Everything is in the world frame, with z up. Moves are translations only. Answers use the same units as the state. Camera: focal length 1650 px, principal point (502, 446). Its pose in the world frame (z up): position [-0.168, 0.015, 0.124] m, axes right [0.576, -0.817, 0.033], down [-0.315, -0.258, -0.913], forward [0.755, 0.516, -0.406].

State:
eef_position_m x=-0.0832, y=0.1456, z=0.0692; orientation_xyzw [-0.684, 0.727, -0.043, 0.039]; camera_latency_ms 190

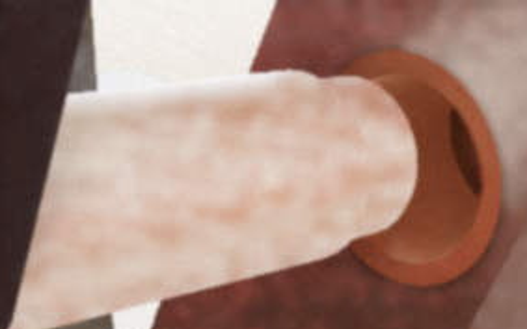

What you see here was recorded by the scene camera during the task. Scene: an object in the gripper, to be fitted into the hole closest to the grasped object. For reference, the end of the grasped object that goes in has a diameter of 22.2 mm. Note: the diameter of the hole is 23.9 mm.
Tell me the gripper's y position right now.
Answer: 0.1456 m

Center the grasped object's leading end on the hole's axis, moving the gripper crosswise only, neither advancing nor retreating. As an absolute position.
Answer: x=-0.0832, y=0.1455, z=0.0657
